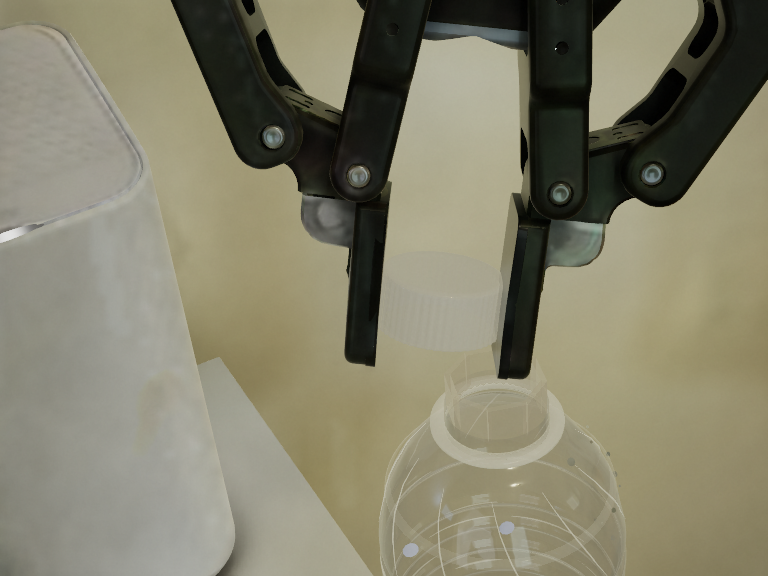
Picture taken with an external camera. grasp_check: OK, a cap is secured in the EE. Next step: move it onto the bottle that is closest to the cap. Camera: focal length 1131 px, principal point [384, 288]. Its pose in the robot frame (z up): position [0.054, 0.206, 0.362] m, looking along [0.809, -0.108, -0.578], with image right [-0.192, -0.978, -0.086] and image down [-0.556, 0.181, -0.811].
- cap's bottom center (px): [437, 325]
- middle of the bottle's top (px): [495, 377]
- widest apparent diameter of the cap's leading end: 126 px
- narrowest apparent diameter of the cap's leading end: 49 px
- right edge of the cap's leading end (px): [499, 332]
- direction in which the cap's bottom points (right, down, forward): [-0.10, 0.93, 0.37]
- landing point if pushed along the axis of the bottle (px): [439, 363]
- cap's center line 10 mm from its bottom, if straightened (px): [434, 290]
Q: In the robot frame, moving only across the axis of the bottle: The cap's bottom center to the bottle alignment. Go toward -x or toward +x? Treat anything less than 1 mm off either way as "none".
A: -x
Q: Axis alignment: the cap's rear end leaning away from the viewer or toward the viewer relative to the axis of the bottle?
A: away
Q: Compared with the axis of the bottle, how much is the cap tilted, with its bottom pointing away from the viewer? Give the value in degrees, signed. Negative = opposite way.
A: -14
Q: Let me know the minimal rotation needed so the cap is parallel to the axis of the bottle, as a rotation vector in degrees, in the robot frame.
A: [-13, -12, 0]
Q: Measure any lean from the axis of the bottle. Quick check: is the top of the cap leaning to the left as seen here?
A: No.
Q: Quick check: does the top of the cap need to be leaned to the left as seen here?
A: Yes.
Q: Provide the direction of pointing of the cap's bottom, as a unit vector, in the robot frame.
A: [-0.20, 0.23, -0.95]
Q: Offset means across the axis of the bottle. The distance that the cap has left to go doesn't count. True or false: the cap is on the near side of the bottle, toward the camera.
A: False
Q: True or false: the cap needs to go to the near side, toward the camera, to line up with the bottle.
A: True
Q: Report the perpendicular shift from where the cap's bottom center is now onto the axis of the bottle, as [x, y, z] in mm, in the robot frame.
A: [-8.8, -11.1, 0.0]
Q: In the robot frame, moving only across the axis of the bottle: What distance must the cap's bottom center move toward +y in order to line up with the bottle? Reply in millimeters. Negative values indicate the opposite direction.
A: -11.1
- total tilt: 18°
